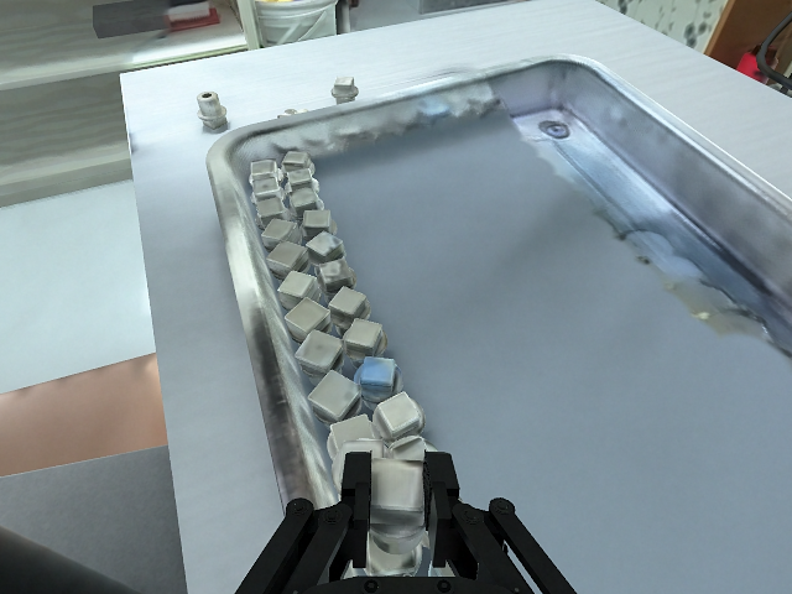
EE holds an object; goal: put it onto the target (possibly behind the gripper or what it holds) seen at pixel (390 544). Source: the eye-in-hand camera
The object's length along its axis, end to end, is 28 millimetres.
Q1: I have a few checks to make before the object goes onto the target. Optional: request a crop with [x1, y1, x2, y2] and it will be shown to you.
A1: [300, 434, 460, 594]
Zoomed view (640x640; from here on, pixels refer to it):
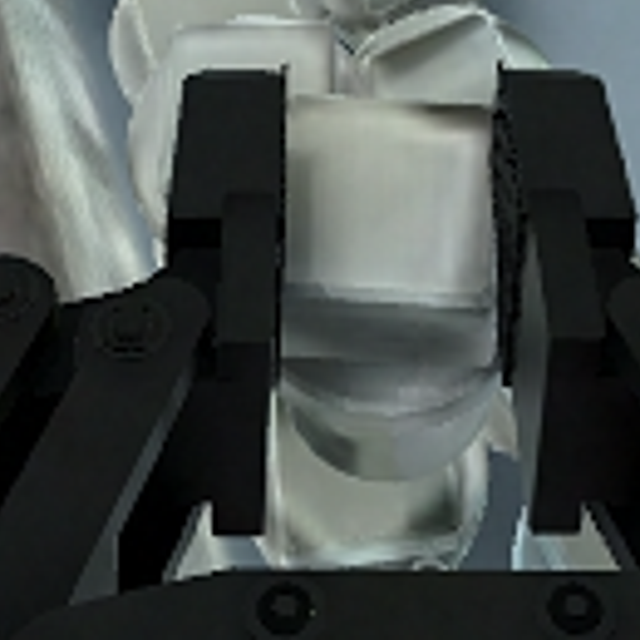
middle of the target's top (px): (362, 442)
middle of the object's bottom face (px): (389, 381)
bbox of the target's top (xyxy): [267, 337, 463, 555]
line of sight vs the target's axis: 14°
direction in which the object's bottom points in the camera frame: [0.01, 0.83, 0.56]
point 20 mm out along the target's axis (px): (359, 386)
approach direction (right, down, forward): [0.01, 0.65, 0.76]
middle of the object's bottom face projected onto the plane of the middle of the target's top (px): (390, 462)
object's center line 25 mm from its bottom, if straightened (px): (387, 292)

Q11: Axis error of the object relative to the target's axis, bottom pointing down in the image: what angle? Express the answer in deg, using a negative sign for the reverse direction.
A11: 15

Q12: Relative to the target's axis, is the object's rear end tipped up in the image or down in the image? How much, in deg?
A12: up, 15°

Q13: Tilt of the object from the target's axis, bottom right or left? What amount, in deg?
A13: 0°

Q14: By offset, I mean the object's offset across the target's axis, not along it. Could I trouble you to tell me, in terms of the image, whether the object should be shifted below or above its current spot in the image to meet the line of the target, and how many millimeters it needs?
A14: Above, 1.9 mm
